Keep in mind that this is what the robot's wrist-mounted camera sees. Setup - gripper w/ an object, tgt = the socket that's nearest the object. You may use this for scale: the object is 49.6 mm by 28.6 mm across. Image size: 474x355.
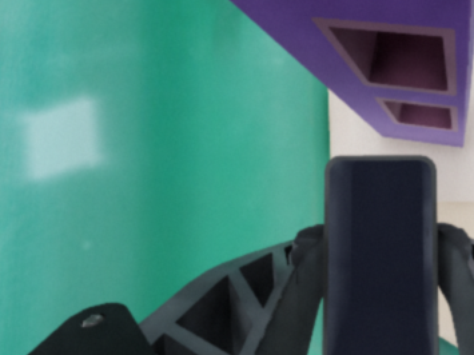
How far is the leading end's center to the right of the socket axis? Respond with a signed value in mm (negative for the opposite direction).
0.4

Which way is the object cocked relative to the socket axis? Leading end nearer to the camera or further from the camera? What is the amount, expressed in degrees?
5° nearer

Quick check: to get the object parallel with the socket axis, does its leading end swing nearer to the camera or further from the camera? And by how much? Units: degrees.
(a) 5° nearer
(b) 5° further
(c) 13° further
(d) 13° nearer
b

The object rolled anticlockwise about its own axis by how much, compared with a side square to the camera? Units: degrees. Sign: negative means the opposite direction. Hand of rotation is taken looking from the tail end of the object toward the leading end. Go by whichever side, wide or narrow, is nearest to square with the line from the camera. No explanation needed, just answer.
2

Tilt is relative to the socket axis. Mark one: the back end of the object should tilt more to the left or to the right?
left

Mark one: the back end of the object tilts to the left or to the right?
right

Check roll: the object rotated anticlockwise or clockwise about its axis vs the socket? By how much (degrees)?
8° clockwise

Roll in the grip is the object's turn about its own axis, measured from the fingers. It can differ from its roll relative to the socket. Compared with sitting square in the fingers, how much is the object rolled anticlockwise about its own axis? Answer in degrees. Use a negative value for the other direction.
1

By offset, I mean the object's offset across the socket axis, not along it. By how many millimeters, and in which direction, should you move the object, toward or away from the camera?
3.3 mm toward the camera

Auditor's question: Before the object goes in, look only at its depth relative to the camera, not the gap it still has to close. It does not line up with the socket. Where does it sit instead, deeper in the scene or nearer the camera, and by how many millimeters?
Deeper in the scene, 3.3 mm
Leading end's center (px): [384, 155]
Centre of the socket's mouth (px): [398, 64]
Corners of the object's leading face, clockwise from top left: [328, 155], [432, 155], [422, 156], [351, 156]
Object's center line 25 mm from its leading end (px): [384, 237]
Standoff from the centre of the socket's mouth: 29.2 mm
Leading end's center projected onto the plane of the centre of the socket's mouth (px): [398, 67]
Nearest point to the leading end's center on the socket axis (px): [383, 154]
